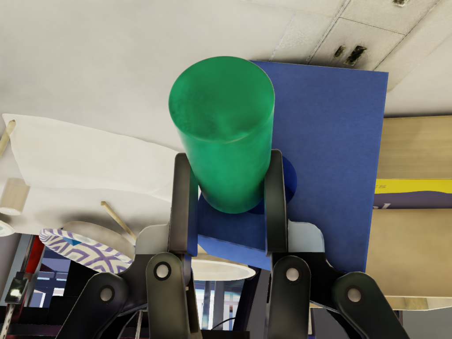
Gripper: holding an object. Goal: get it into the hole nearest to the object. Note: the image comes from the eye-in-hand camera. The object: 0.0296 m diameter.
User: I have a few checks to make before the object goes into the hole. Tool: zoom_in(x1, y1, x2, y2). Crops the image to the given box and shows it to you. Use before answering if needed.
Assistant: zoom_in(90, 40, 330, 280)
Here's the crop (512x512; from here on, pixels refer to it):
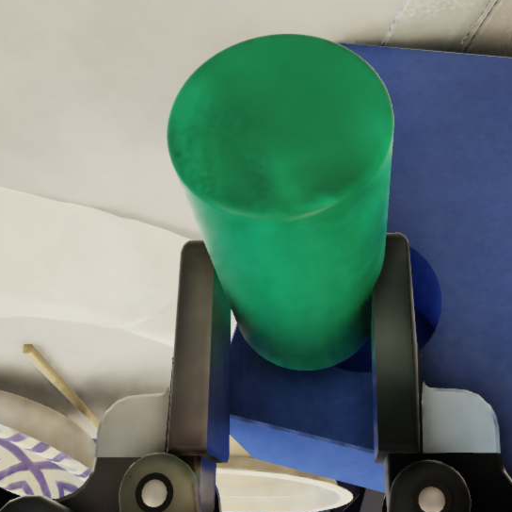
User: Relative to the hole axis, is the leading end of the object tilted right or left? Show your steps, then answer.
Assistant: Leading end at [307, 302]
50 mm back along its center line: [283, 160]
If it were straight, that would be at [251, 157]
The difference has a component of 30.2 px right
At about 7.11 px/mm, that's 30.2 / 7.11 = 4.2 mm
Its rear end leans asin(4.2 / 50) = 5° that way, so its leading end points left
Answer: left
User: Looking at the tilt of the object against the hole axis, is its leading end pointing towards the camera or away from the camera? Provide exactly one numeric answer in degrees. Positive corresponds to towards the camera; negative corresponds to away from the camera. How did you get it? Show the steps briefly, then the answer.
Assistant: Leading end at [307, 302]
50 mm back along its center line: [283, 160]
If it were straight, that would be at [251, 157]
The difference has a component of 11.3 px towards the camera
At about 5.72 px/mm, that's 11.3 / 5.72 = 2.0 mm
Its rear end leans asin(2.0 / 50) = 2° that way, so its leading end points away from the camera
Answer: -2
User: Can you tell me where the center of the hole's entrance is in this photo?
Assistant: [365, 300]
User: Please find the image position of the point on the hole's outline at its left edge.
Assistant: [293, 321]
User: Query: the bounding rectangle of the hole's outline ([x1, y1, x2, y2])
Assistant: [291, 235, 441, 372]
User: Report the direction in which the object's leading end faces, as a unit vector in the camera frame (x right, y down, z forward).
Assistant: [0.09, 0.43, 0.90]
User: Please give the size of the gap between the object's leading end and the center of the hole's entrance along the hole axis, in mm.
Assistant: 6.0 mm
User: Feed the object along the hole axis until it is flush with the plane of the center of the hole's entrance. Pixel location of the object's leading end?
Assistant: [312, 314]
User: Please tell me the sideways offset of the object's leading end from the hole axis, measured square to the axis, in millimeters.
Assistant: 11.5 mm
